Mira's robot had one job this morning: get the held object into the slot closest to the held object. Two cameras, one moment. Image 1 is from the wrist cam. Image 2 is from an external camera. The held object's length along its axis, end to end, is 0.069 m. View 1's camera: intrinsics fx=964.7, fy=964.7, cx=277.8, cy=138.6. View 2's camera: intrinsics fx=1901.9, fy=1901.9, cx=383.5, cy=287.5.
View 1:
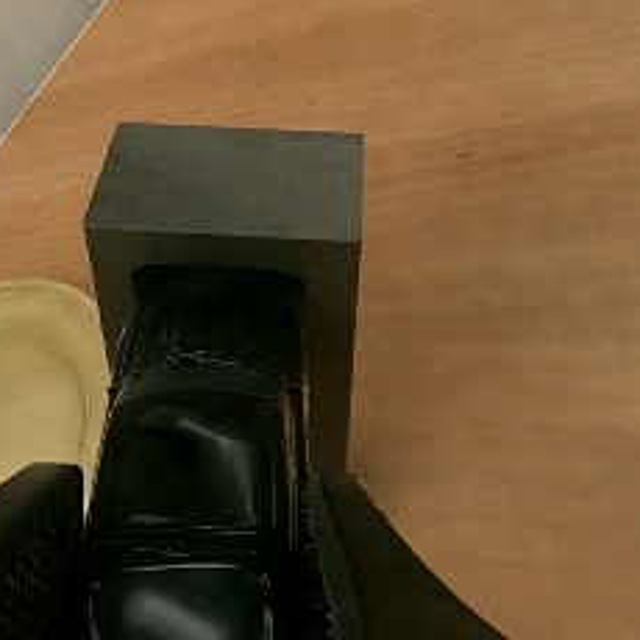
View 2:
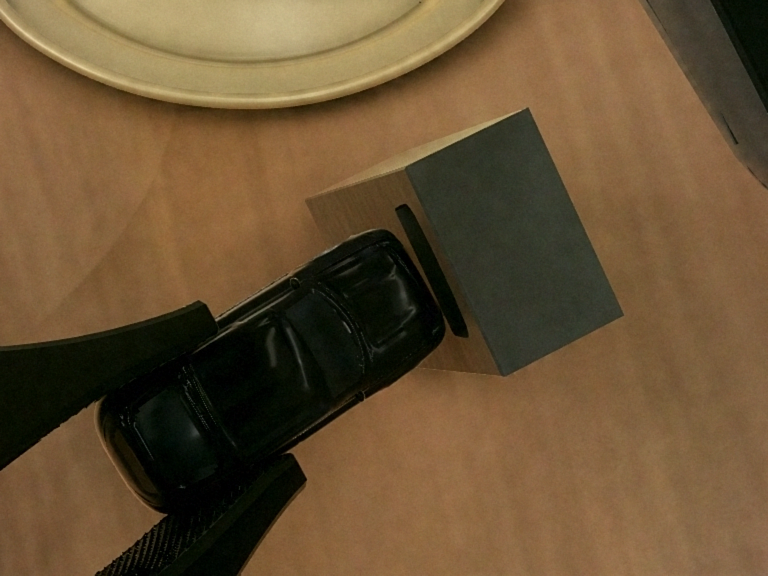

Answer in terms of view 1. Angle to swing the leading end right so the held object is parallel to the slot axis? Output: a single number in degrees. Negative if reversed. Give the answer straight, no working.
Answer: +4
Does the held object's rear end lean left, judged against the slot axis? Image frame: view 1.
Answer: no
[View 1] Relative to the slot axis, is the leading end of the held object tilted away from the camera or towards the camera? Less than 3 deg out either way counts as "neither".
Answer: away
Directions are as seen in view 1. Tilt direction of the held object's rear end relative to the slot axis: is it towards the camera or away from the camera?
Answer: towards
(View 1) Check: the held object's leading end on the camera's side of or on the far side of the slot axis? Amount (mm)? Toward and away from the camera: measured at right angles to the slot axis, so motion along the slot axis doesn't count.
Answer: 0.4 mm to the camera's side
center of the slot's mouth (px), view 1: (219, 294)
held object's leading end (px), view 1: (215, 305)
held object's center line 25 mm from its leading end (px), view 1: (206, 431)
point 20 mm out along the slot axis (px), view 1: (200, 395)
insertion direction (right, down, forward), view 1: [0.08, -0.62, 0.78]
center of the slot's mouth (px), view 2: (432, 271)
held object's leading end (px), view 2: (420, 276)
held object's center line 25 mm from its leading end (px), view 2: (313, 344)
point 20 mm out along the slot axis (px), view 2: (341, 316)
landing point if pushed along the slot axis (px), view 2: (433, 270)
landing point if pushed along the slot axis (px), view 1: (218, 292)
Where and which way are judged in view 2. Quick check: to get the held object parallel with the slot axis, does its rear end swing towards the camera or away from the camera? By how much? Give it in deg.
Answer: 4 deg away
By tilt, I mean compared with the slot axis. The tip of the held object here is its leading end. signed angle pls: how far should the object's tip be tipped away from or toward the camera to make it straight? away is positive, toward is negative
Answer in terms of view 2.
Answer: -4°
